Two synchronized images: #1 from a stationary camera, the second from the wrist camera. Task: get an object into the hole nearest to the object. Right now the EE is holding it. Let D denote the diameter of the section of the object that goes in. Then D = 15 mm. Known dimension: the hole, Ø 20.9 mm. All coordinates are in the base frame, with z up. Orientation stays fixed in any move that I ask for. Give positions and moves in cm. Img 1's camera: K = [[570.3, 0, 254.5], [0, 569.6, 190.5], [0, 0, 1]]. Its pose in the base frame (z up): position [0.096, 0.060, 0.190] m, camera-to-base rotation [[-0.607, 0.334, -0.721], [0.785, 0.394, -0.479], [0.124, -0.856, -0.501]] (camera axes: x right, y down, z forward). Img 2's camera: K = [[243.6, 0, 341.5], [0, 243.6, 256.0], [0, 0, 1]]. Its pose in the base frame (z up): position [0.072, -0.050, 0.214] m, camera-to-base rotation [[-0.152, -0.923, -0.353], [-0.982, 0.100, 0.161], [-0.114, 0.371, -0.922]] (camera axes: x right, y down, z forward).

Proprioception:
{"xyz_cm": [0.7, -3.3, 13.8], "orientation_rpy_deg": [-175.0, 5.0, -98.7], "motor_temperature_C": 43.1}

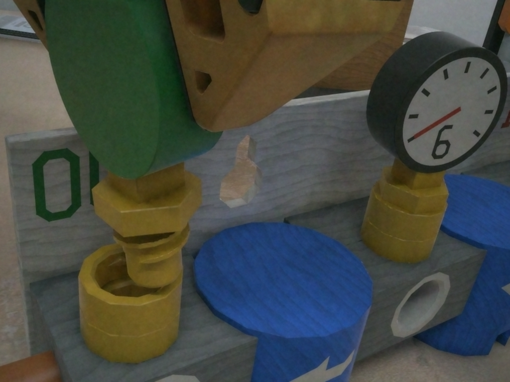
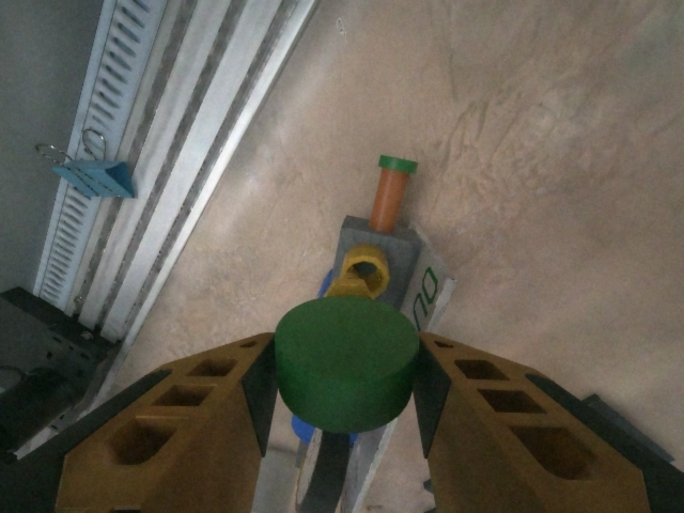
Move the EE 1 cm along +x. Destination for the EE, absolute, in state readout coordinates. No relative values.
[1.7, -3.3, 13.8]
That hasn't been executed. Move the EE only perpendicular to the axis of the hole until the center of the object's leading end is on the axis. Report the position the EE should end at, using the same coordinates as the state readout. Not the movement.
[0.8, -4.2, 13.8]
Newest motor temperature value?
43.1 C
